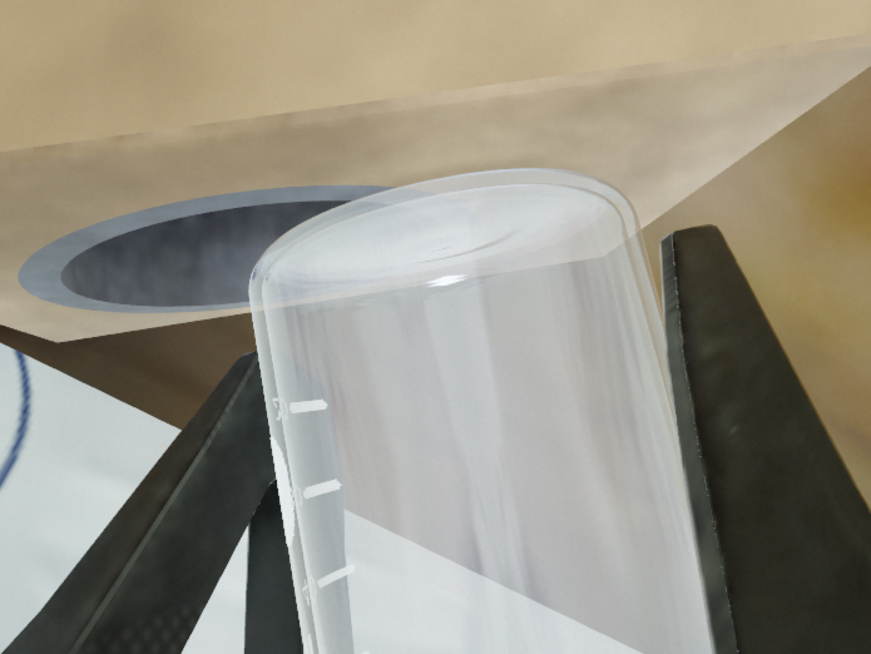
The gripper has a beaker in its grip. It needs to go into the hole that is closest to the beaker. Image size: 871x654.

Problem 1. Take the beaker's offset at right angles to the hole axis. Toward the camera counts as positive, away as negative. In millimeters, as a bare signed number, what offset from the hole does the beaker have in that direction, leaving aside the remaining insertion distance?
6
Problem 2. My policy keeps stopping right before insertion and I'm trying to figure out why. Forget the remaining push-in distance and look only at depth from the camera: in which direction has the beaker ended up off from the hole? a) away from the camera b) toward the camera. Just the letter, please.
b
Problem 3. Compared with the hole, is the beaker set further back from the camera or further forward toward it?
Further forward
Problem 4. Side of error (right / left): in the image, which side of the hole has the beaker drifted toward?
Right
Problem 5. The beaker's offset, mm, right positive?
20 mm
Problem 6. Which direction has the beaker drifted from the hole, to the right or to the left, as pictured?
It has drifted to the right.
